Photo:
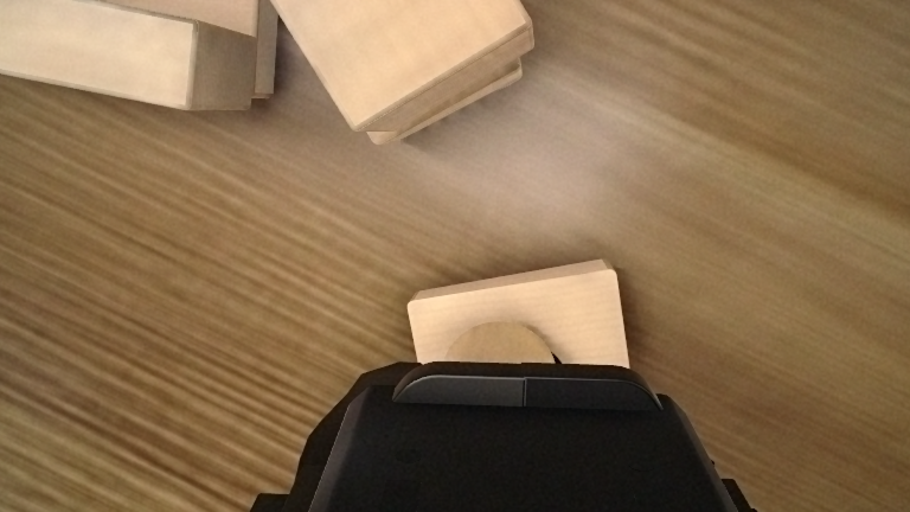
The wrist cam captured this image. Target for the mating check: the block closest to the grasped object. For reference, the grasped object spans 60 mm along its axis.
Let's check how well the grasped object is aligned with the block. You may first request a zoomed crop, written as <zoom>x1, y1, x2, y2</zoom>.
<zoom>220, 2, 730, 512</zoom>
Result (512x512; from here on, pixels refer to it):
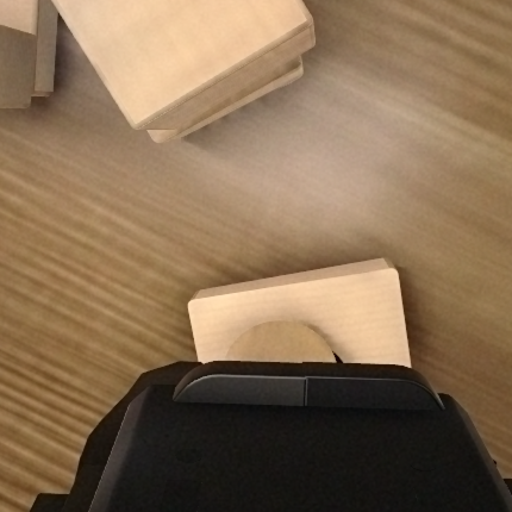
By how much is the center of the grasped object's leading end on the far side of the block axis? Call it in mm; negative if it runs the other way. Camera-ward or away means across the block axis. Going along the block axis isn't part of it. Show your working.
Leading end at [279, 376], block at [307, 381]
Gap along the axis ≈ 4.7 mm
Pushed straight on, it lands at [280, 369]
Its miss has a component of 10.5 px to the near side
Scale that way ≈ 4.46 px/mm
Offset = 10.5 / 4.46 = 2.4 mm
=> -2.4
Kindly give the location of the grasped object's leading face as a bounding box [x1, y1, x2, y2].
[221, 320, 338, 431]
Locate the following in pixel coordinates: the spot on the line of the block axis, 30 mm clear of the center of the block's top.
[308, 435]
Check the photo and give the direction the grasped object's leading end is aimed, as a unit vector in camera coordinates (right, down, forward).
[0.04, -0.18, 0.98]
